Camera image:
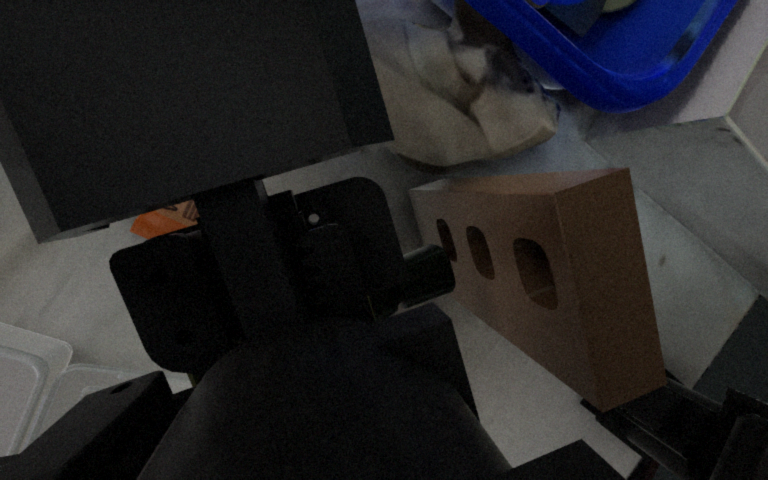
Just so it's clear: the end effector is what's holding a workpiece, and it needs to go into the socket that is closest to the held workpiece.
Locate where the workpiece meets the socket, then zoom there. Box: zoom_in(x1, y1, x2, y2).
zoom_in(360, 180, 550, 370)
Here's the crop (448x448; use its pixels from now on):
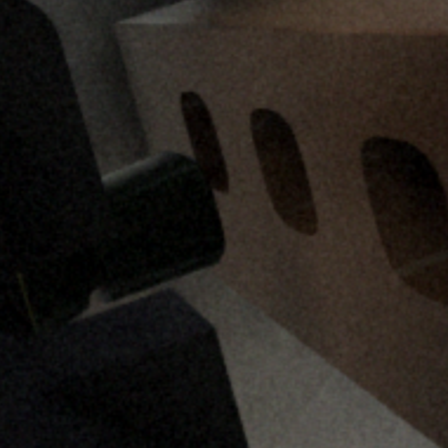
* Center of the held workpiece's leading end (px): x=197, y=204
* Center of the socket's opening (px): x=282, y=171
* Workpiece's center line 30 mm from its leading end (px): x=57, y=258
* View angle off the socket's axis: 69°
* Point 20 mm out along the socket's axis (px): x=188, y=204
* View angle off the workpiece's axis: 68°
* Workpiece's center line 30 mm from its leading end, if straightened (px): x=53, y=256
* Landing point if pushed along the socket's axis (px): x=280, y=174
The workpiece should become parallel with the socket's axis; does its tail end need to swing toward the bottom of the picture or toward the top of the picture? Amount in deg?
Up, 1°
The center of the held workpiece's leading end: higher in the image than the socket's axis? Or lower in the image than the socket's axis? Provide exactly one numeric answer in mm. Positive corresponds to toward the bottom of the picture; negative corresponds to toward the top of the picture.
0
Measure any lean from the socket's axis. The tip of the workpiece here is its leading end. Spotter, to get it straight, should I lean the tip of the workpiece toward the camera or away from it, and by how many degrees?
Toward the camera, 7°
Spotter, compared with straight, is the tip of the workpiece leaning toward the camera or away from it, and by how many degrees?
Away from the camera, 7°
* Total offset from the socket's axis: 2 mm
